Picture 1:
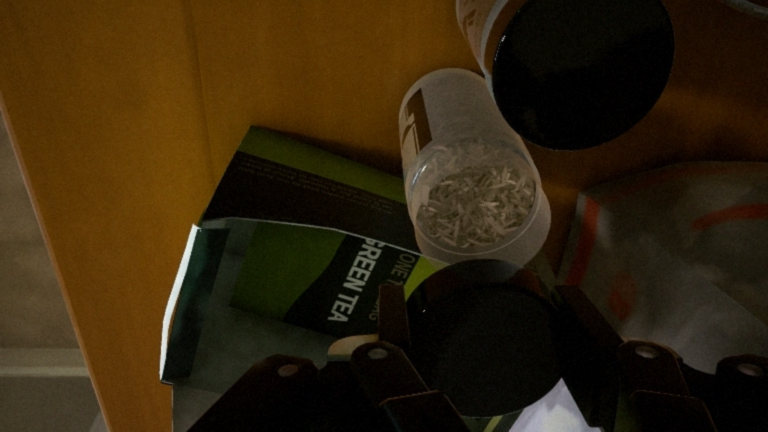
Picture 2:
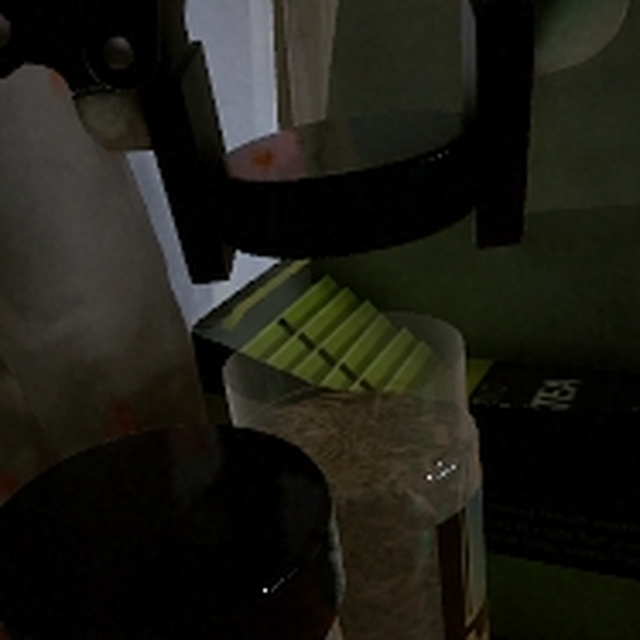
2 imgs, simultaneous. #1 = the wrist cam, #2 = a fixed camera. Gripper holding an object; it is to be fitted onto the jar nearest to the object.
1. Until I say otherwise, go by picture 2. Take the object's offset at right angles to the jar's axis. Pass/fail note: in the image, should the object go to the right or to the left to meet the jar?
To the left
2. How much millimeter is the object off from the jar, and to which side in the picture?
3.8 mm to the right
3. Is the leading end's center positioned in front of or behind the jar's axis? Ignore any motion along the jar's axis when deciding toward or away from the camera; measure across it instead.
behind
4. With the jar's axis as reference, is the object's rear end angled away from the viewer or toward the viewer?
toward
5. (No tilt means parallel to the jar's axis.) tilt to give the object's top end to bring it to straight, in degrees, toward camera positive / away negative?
-4°
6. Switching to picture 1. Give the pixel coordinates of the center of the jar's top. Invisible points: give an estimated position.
[475, 201]
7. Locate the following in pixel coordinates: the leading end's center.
[479, 326]
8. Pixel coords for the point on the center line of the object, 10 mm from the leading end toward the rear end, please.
[484, 349]
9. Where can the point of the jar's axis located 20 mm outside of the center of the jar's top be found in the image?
[485, 236]
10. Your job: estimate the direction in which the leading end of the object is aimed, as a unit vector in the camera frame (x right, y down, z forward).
[0.01, -0.45, 0.89]
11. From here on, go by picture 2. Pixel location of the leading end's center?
[344, 213]
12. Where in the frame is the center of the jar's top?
[347, 429]
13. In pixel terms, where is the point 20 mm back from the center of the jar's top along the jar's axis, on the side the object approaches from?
[334, 324]
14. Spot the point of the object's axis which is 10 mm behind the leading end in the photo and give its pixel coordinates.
[339, 157]
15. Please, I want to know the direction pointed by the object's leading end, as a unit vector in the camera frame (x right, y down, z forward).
[0.21, 0.85, 0.49]
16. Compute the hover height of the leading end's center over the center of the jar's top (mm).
32.7
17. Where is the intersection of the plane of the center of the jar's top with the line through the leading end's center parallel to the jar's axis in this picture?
[362, 374]
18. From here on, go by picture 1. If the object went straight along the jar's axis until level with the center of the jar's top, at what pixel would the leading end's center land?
[463, 260]
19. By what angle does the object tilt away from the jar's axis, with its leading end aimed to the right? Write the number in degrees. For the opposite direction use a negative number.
0
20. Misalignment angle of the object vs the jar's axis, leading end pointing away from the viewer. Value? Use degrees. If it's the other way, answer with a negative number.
4
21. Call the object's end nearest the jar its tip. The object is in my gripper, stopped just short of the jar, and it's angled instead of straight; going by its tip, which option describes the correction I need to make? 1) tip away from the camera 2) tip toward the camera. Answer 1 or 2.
2
